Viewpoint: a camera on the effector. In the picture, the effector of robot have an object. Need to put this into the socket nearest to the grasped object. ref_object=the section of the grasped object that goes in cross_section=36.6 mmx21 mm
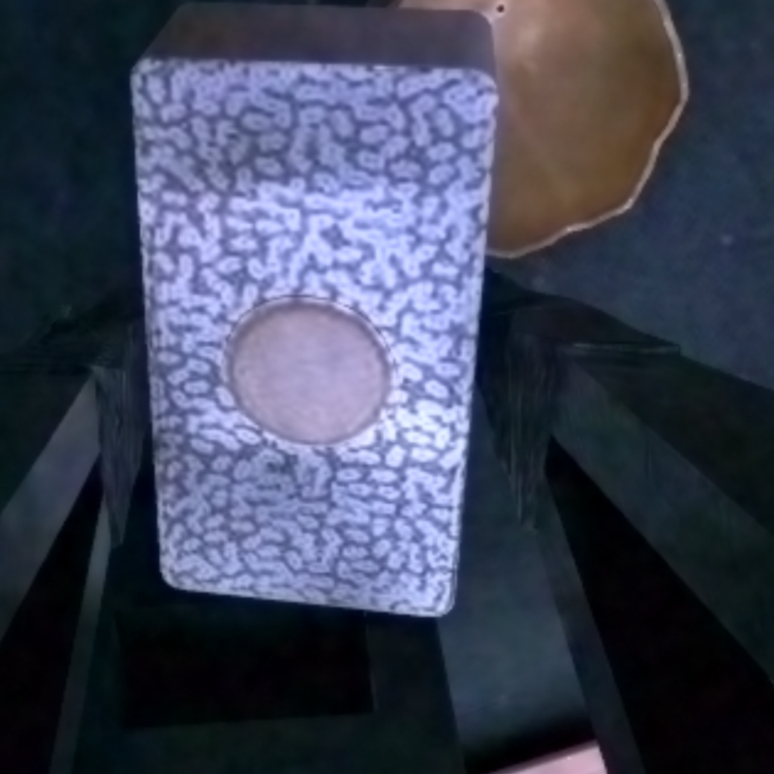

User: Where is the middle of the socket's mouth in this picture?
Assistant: [237, 657]
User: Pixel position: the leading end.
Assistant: [312, 548]
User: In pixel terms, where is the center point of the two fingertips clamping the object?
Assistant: [307, 297]
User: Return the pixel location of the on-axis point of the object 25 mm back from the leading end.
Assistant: [315, 392]
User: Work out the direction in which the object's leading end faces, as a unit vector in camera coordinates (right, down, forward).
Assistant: [0.02, 0.88, 0.47]
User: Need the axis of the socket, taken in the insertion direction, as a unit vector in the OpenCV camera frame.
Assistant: [0.12, 0.87, 0.47]
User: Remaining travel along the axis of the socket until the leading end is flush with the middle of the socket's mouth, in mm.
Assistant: 20.0 mm
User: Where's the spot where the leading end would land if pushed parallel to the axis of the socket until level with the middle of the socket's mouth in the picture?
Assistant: [323, 656]
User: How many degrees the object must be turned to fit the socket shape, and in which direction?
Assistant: 9° counterclockwise
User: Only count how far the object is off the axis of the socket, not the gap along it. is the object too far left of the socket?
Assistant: no
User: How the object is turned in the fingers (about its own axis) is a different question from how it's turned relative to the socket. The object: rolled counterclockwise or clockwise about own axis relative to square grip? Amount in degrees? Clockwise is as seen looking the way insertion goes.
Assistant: Clockwise, 8°
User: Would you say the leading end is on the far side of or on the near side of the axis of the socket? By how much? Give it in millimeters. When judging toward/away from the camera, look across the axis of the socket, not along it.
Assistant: Near side, 1.8 mm
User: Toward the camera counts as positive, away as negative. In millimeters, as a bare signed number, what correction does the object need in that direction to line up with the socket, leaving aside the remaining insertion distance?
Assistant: -1.8
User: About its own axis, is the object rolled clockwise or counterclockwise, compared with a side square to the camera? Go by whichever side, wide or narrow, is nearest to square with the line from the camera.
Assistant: Clockwise
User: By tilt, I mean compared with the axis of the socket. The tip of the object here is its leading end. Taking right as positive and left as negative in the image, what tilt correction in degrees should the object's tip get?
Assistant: 5°
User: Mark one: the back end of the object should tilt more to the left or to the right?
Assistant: left
